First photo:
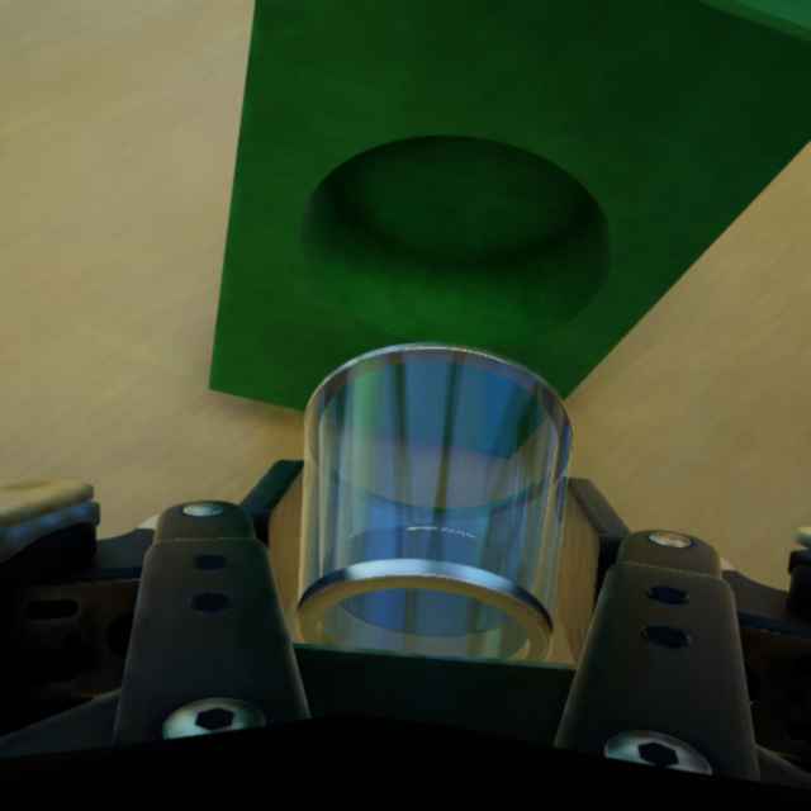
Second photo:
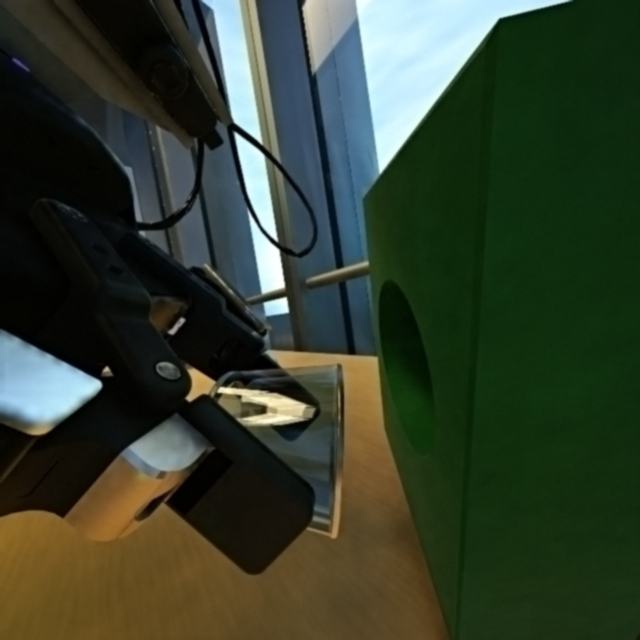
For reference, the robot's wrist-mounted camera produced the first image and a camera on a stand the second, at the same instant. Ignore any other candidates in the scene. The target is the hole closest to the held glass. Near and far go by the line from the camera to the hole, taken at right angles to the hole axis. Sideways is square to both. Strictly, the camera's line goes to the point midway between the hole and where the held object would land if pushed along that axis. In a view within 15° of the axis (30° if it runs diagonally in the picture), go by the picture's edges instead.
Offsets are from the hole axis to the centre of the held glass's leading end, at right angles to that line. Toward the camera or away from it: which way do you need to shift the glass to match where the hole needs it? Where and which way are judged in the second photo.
Toward
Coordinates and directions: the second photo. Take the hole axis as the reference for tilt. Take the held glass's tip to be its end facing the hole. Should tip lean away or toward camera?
toward
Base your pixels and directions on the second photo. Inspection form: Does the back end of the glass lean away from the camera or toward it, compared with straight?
The back end leans 6° toward the camera.
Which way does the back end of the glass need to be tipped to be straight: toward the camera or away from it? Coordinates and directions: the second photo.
The back end needs to be tipped away from the camera.
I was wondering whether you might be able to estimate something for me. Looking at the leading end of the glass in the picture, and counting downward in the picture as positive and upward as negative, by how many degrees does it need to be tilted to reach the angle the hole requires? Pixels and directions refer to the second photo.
-10°
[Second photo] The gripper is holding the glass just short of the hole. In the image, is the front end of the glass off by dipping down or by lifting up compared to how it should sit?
down
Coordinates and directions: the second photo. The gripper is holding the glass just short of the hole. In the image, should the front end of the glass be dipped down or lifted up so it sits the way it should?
up
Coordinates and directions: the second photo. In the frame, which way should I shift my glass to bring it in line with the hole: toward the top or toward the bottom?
top
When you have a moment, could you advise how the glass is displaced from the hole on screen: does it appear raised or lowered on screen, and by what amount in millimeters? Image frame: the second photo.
Lowered, 21 mm
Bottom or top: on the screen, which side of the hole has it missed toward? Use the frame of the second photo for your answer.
bottom
